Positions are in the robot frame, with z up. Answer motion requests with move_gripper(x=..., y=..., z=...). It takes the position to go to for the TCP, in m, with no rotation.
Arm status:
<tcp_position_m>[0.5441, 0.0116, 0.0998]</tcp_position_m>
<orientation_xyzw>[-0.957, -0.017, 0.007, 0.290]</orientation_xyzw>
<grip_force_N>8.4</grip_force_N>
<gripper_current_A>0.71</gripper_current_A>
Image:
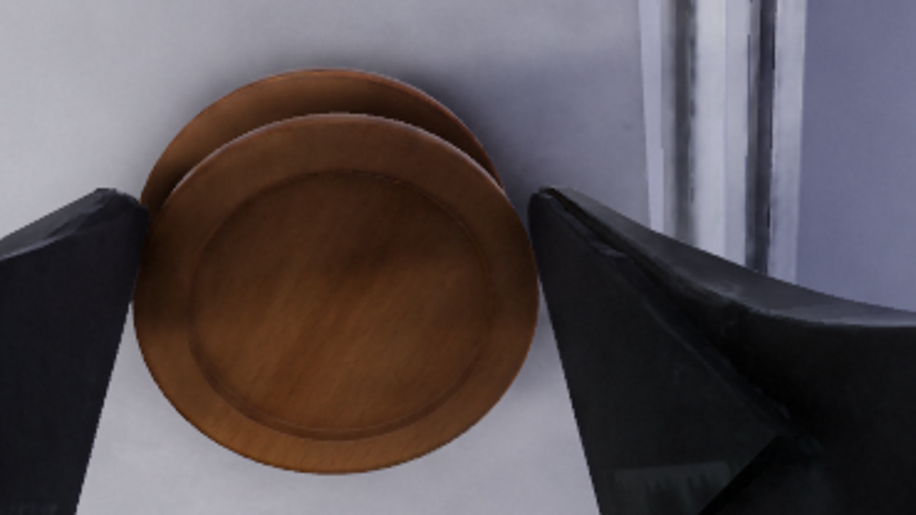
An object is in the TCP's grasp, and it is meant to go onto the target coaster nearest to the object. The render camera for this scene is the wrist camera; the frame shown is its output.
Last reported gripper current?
0.71 A

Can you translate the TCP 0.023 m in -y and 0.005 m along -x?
move_gripper(x=0.5391, y=-0.0114, z=0.0998)

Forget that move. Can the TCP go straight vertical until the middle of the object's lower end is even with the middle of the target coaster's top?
move_gripper(x=0.5441, y=0.0116, z=0.0928)
